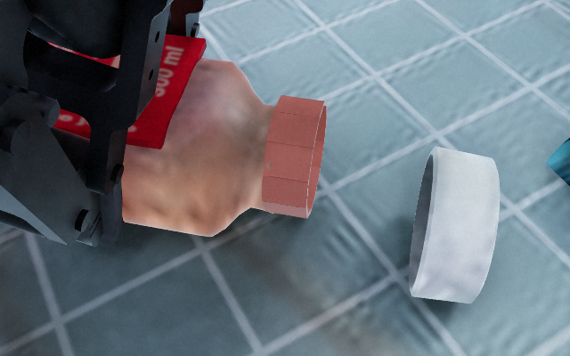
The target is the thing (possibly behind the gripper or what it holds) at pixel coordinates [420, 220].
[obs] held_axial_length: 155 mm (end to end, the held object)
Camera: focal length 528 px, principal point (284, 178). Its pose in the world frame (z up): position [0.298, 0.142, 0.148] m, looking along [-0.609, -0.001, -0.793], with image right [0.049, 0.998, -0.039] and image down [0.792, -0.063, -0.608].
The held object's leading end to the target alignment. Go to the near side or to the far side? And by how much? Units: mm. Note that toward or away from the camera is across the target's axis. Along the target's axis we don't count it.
Hard to tell from this view: somewhere between 17 mm to the near side and 6 mm to the near side. A closer look or another angle would help.
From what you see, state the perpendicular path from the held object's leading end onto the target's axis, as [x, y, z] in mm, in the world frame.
[14.4, -4.0, -1.9]
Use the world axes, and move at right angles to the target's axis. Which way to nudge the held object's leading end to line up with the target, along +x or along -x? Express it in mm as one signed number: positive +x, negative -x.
14
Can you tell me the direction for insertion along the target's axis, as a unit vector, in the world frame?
[0.27, 0.96, 0.00]
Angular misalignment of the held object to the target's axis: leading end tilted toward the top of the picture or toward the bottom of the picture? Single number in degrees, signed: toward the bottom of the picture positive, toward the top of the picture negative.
0
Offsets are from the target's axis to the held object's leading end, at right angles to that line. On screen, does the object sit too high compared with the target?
Yes
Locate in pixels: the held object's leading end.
(317, 159)
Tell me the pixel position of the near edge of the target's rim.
(428, 225)
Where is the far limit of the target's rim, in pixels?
(415, 217)
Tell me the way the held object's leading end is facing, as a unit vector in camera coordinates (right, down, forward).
[0.98, 0.16, -0.15]
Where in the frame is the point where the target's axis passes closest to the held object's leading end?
(308, 202)
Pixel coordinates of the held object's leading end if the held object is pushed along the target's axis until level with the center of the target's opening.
(425, 175)
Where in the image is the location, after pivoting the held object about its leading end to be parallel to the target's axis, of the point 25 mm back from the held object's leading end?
(238, 147)
